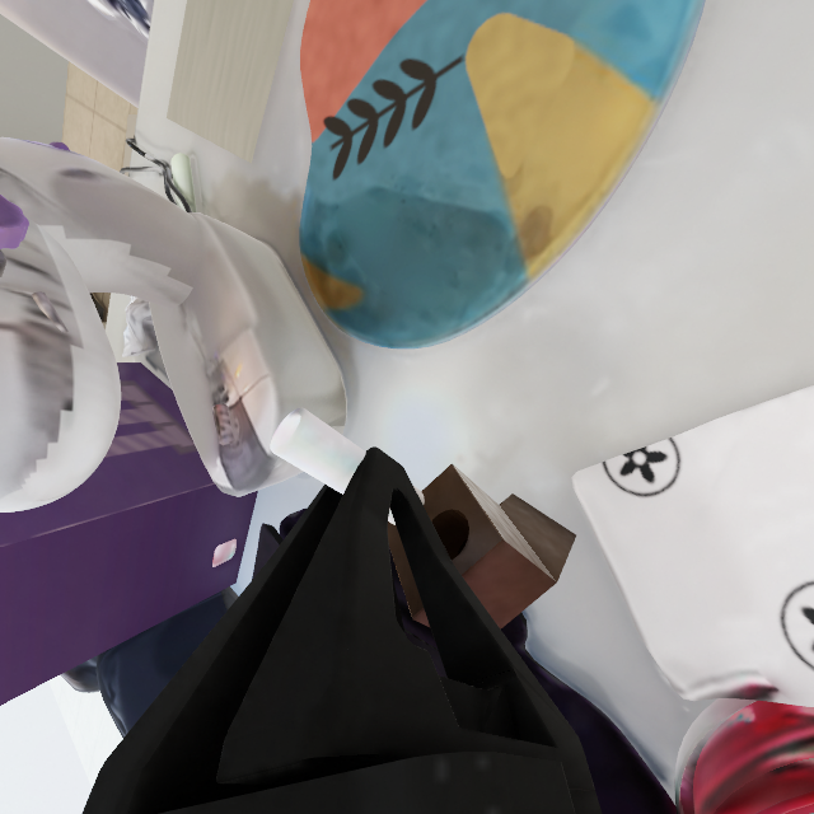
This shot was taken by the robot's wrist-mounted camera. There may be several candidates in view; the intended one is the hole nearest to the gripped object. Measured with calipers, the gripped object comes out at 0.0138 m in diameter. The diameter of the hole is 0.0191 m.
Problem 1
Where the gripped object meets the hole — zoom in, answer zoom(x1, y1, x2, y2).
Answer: zoom(270, 380, 510, 620)
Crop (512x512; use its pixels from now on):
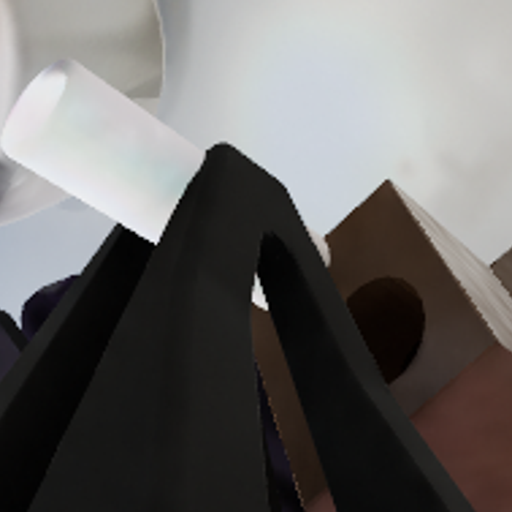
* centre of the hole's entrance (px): (375, 331)
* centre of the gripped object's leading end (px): (295, 272)
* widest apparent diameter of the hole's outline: 120 px
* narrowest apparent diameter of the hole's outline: 88 px
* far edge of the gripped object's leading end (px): (272, 256)
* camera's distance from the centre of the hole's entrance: 14.0 cm
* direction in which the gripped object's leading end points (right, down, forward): [0.64, 0.56, 0.53]
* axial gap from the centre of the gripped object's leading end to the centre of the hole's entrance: 18.1 mm
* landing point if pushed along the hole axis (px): (363, 321)

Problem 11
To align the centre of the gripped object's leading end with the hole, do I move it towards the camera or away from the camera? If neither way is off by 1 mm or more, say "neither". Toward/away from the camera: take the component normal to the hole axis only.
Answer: towards

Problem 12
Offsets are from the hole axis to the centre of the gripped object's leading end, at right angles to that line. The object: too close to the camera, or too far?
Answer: Too far

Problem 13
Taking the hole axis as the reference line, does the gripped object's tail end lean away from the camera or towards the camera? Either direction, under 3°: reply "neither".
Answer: neither
